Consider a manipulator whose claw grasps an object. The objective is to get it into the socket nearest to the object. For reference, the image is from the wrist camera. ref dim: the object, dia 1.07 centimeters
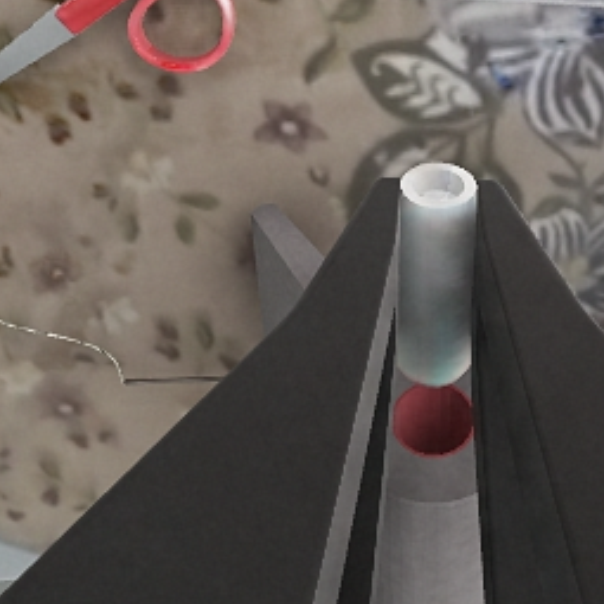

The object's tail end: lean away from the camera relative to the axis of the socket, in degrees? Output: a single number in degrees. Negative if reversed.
3

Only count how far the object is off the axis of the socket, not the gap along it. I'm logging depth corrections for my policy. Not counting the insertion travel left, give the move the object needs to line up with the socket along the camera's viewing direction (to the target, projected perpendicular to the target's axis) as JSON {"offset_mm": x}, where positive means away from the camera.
{"offset_mm": 3.9}

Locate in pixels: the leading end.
(432, 359)

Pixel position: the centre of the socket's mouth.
(434, 418)

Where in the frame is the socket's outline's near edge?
(433, 455)

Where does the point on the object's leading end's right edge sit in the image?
(472, 360)

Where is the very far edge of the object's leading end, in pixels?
(432, 328)

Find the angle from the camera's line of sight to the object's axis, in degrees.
43

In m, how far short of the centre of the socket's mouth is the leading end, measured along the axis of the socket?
0.0166 m

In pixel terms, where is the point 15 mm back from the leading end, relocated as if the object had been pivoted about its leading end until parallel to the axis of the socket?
(433, 275)

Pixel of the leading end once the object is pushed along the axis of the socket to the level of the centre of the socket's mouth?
(432, 442)
